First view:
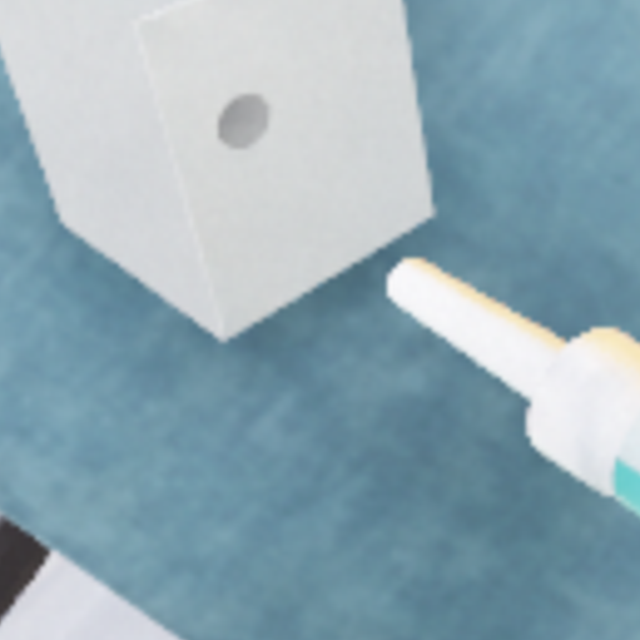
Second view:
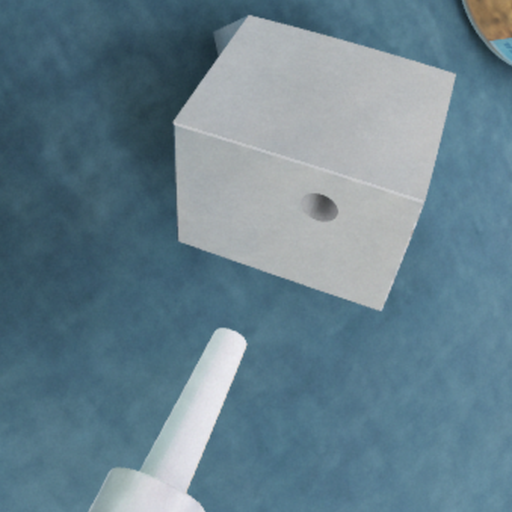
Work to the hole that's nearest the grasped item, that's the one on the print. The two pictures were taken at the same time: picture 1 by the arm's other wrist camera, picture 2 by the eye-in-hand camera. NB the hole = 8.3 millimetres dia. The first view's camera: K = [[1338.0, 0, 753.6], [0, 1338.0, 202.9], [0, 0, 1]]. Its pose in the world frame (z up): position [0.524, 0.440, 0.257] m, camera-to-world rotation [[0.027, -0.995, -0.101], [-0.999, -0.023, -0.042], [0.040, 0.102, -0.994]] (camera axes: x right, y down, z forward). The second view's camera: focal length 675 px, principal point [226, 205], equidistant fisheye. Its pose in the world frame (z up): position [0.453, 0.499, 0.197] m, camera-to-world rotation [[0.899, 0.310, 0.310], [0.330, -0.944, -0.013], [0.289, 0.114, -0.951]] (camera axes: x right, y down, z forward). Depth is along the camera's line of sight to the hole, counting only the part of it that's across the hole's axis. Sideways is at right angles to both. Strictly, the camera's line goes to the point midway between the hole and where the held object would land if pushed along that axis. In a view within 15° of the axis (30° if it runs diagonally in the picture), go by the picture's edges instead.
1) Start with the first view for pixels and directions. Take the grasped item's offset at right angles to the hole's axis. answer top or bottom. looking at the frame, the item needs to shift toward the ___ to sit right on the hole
top
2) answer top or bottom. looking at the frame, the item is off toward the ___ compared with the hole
bottom
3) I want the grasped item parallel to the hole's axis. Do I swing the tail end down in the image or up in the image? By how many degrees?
0°
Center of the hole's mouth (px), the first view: [244, 121]
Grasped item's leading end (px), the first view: [406, 279]
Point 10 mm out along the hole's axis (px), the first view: [289, 147]
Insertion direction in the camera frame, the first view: [-0.79, -0.39, 0.48]
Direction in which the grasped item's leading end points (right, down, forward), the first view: [-0.78, -0.39, 0.50]
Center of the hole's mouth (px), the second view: [319, 207]
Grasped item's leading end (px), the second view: [230, 338]
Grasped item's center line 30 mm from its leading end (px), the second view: [157, 492]
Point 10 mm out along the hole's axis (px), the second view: [304, 242]
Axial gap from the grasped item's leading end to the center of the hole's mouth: 38.7 mm
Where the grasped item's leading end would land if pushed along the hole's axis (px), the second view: [301, 185]
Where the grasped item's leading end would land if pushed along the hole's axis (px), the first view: [221, 163]
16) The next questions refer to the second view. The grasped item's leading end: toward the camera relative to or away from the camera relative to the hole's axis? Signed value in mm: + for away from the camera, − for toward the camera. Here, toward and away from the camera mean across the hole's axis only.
-4.1
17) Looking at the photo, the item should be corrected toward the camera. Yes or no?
No
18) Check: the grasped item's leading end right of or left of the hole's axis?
Left
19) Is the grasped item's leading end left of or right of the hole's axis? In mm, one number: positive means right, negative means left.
-5.3
